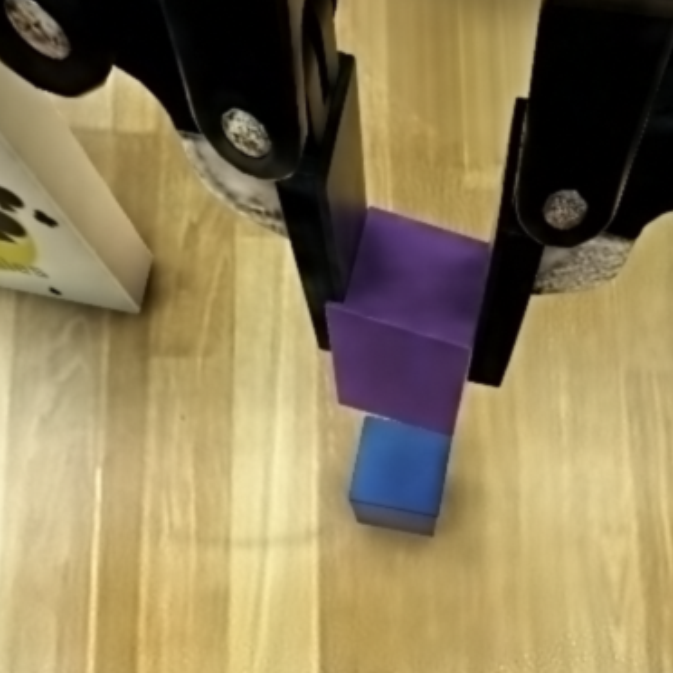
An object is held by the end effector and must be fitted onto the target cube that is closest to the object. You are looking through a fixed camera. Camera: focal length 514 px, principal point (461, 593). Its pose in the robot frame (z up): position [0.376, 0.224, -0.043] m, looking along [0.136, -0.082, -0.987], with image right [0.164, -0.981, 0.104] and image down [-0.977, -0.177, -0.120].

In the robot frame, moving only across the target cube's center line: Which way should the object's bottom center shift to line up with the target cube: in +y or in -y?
+y

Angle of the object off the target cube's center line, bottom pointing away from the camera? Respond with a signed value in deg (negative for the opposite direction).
-12

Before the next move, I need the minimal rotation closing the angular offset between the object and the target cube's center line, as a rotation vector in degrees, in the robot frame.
[0, -12, 0]

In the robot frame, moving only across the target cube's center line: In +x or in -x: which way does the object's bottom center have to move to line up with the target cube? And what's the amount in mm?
-x, 9 mm

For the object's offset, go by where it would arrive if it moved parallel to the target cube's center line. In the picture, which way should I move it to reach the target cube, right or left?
left

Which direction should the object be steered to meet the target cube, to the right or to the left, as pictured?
It should be steered to the left.

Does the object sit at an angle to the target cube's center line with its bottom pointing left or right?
left

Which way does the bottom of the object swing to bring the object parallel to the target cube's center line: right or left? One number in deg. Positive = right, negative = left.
2

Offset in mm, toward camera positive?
-8 mm

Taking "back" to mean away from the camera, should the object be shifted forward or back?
forward

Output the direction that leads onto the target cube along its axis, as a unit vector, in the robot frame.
[0.00, 0.00, -1.00]

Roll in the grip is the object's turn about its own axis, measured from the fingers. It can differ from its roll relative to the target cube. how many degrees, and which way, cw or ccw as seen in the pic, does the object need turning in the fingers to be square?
6° ccw

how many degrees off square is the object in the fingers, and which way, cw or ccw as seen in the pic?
6° cw
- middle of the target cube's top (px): (401, 465)
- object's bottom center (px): (411, 376)
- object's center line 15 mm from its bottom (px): (414, 321)
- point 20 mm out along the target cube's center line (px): (400, 435)
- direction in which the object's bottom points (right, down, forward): [-0.14, 0.32, 0.94]
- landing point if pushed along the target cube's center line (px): (410, 437)
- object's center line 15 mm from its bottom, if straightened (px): (411, 334)
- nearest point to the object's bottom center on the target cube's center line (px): (399, 411)
